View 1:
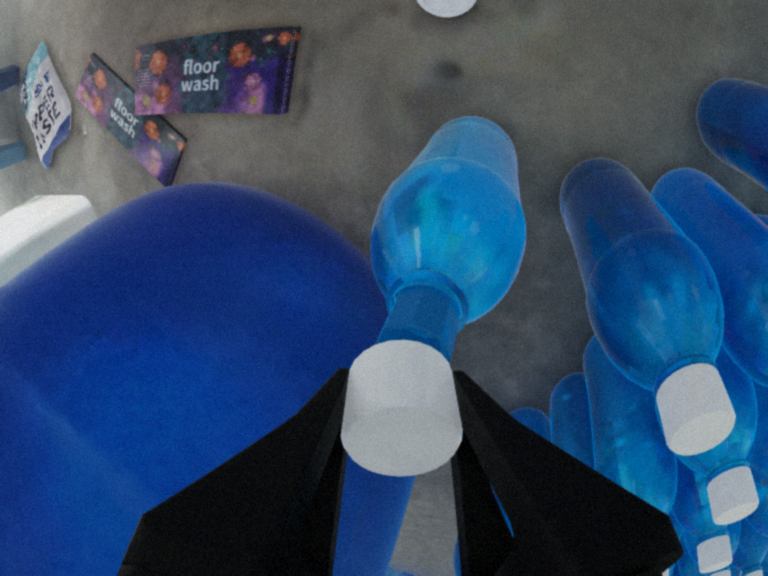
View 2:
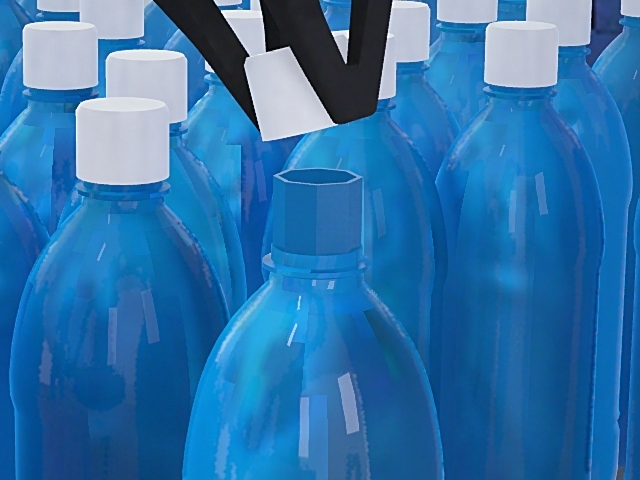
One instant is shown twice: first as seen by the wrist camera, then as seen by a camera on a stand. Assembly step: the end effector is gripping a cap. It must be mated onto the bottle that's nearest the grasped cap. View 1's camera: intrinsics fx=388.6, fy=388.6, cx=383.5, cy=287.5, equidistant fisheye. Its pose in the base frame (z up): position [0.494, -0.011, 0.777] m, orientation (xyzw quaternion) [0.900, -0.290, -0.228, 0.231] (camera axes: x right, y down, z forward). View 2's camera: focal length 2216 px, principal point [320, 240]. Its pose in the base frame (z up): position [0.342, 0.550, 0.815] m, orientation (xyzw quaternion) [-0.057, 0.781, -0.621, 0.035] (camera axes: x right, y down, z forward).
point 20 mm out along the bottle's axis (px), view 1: [396, 400]
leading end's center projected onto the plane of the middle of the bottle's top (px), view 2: [314, 177]
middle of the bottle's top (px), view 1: [412, 353]
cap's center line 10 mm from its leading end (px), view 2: [306, 93]
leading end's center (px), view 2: [314, 127]
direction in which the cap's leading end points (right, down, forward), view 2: [0.24, 0.97, 0.10]

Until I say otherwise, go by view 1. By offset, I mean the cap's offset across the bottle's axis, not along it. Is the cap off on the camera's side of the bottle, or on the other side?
the camera's side
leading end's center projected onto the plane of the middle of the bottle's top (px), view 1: [411, 349]
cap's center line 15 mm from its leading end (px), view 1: [401, 419]
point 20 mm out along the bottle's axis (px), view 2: [319, 107]
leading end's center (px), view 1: [400, 381]

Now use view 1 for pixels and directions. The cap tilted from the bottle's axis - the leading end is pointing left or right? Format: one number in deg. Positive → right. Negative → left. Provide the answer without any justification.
-14
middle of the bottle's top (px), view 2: [317, 176]

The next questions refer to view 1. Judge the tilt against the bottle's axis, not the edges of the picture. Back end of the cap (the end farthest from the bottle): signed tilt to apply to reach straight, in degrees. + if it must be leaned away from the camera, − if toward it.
9°

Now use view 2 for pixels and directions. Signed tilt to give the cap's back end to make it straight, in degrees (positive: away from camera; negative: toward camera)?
-7°

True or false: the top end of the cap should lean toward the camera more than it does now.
True
